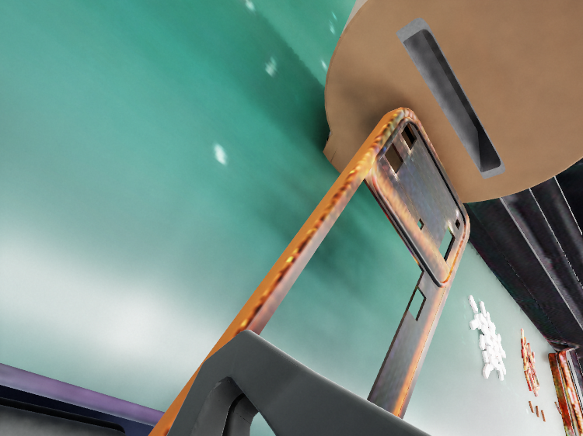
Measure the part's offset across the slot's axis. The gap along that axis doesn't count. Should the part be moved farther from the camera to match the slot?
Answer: No

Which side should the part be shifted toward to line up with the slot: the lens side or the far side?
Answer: the lens side

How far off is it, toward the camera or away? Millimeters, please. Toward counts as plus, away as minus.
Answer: -25.2 mm

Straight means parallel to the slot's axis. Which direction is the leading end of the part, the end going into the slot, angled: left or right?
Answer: right

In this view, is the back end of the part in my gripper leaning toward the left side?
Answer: Yes

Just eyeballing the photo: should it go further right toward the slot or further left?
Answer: It should go further right.
